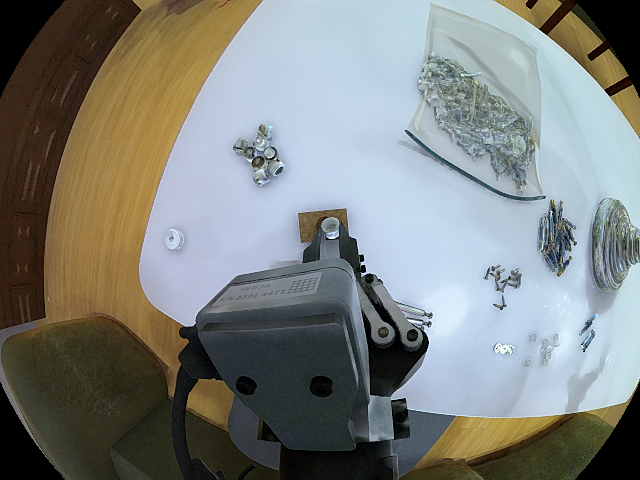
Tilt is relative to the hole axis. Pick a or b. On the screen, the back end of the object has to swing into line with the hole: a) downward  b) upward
a
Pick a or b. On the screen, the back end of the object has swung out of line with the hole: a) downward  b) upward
b
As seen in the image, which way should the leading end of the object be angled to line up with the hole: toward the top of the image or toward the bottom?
top
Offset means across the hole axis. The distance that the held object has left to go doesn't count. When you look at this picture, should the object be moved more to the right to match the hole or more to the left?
left
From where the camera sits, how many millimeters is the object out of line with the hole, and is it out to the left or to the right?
7.4 mm, to the right
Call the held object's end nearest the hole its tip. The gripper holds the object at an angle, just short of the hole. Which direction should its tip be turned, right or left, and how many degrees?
Left, 11 degrees
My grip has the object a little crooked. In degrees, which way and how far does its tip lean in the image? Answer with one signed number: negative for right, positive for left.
-11°
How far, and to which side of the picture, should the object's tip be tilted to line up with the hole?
11° to the left
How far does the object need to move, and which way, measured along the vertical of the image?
6.4 mm toward the top
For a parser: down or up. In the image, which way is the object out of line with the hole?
down
